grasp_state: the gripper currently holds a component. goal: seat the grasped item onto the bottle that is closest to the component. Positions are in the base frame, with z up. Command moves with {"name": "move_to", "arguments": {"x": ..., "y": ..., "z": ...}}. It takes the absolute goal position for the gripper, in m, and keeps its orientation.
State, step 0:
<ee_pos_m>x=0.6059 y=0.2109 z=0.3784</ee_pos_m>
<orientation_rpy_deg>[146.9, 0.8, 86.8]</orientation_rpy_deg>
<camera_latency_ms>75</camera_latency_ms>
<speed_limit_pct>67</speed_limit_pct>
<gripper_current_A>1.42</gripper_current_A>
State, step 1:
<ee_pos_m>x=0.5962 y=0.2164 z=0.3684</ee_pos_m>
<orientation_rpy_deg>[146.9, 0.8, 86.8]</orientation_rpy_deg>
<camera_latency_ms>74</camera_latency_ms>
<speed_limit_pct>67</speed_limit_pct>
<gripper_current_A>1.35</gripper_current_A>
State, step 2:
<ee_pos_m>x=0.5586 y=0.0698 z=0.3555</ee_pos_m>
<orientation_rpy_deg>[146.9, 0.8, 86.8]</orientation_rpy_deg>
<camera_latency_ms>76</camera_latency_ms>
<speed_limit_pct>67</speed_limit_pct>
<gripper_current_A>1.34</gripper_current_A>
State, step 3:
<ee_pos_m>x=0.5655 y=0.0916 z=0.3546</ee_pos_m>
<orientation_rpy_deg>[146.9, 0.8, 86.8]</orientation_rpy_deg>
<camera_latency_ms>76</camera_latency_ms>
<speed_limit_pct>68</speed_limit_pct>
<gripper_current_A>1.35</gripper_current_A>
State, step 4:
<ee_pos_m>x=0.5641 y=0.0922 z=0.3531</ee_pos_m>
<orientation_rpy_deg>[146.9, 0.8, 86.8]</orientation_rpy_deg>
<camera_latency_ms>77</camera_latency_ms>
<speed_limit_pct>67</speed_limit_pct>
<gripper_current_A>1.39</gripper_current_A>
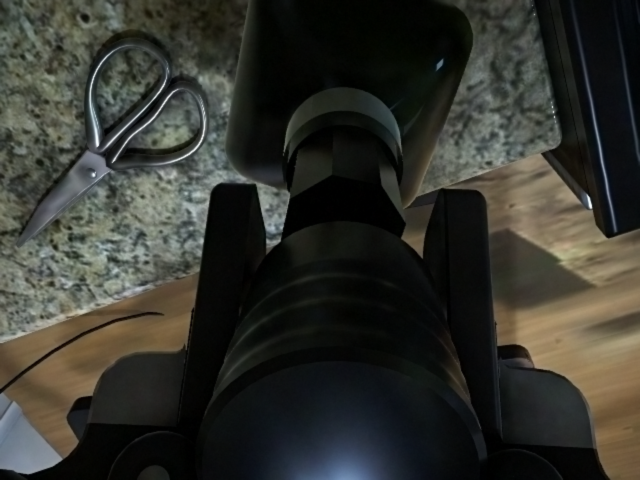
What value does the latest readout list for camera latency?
77 ms
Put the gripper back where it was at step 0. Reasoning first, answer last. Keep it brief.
Now at x=0.5641 y=0.0922 z=0.3531
Move by x=0.0418 y=0.1187 z=0.0253
x: 0.5641 + 0.0418 = 0.6059
y: 0.0922 + 0.1187 = 0.2109
z: 0.3531 + 0.0253 = 0.3784
Answer: {"name": "move_to", "arguments": {"x": 0.6059, "y": 0.2109, "z": 0.3784}}
